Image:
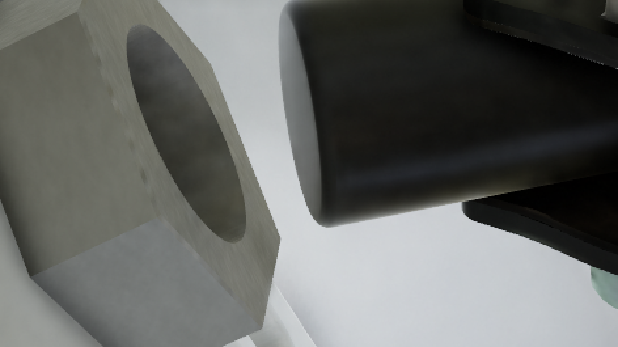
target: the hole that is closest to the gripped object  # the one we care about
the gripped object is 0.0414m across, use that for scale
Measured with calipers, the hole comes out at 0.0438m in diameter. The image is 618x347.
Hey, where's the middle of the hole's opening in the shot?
(187, 132)

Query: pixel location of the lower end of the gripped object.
(298, 115)

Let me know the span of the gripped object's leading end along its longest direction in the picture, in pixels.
230

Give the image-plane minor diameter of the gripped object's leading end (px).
32

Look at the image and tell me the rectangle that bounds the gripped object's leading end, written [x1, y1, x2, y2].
[275, 1, 323, 228]

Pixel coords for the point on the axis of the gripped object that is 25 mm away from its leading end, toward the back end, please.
(435, 93)

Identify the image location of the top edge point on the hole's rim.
(135, 23)

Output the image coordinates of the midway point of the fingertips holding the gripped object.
(477, 69)

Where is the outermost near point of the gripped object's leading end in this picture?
(316, 121)

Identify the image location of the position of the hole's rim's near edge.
(156, 147)

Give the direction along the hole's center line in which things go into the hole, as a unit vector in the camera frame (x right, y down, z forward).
[-0.88, 0.41, 0.24]

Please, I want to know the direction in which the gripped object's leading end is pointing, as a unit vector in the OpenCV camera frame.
[-0.98, 0.16, -0.13]

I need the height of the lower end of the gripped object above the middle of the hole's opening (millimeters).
21.1

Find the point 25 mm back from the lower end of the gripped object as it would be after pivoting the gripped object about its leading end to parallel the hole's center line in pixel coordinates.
(424, 55)

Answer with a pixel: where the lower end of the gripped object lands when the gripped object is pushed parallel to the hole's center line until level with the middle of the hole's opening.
(195, 164)

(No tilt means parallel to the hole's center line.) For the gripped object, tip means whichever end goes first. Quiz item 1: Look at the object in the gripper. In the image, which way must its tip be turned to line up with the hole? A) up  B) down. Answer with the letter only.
B

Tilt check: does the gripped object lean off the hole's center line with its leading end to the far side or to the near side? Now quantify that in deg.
21° to the near side

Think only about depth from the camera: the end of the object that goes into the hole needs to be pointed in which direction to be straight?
Away from the camera

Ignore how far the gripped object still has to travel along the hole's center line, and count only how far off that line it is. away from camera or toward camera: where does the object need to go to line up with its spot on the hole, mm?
away from camera, 4.3 mm

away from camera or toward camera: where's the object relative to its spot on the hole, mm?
toward camera, 4.3 mm
